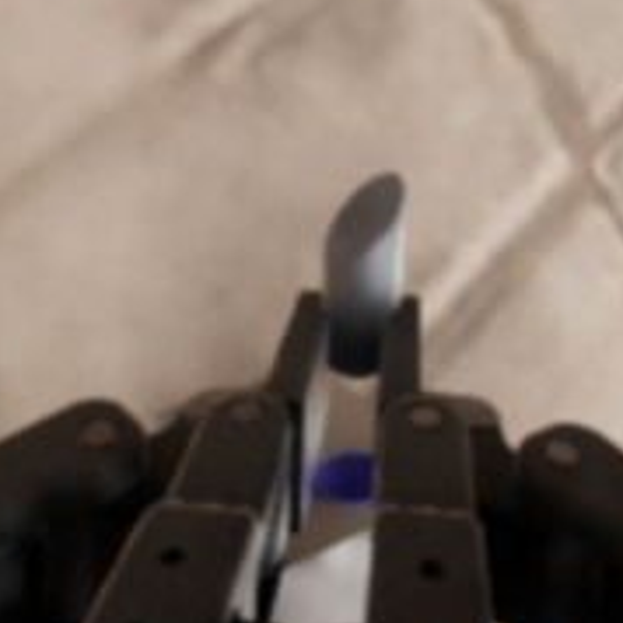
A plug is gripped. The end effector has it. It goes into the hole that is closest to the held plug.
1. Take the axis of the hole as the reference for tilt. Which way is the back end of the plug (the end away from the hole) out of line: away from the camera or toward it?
Toward it
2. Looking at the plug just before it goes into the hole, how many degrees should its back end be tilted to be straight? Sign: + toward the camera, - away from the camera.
-10°
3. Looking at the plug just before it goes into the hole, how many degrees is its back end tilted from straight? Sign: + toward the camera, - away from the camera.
+10°
